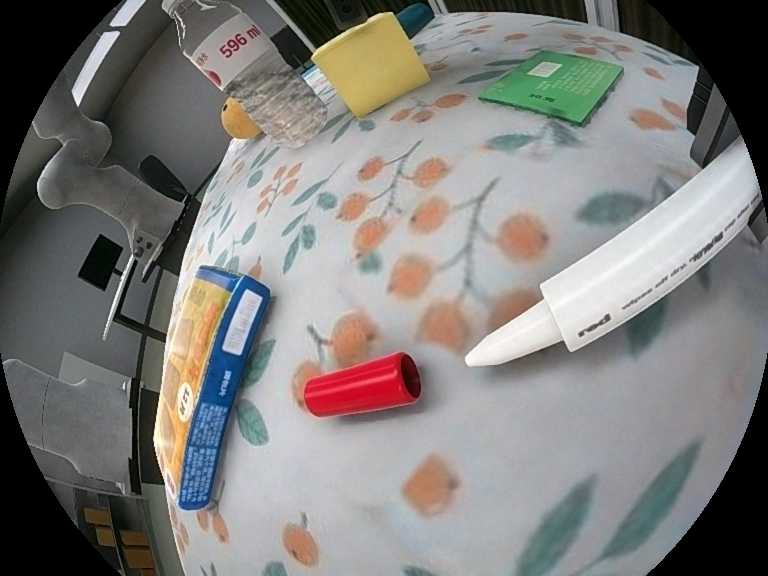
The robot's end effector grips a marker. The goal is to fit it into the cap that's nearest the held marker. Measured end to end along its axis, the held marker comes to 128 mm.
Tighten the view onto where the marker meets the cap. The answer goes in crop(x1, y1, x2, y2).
crop(330, 280, 540, 490)
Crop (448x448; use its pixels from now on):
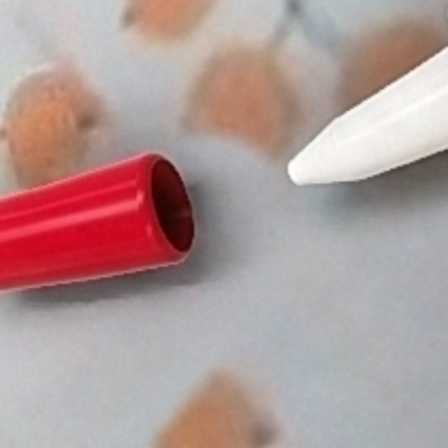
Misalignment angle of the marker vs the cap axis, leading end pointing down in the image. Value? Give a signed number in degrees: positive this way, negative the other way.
5.2
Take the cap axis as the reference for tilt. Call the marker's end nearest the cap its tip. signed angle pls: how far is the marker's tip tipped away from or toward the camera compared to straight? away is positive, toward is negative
+15.1°
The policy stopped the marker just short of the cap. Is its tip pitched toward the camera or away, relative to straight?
Its tip is pitched away from the camera.
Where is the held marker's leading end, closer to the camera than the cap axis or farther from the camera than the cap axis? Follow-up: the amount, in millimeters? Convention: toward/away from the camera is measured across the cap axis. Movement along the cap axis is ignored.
3.0 mm closer
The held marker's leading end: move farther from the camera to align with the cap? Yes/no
Yes
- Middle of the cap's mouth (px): (173, 205)
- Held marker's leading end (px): (293, 173)
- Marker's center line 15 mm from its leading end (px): (399, 124)
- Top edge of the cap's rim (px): (160, 158)
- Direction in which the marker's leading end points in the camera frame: [-0.69, 0.49, 0.53]
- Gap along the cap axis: 17.9 mm
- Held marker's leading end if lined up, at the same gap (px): (295, 168)
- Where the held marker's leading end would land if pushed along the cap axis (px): (166, 211)
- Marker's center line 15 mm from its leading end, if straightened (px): (405, 134)
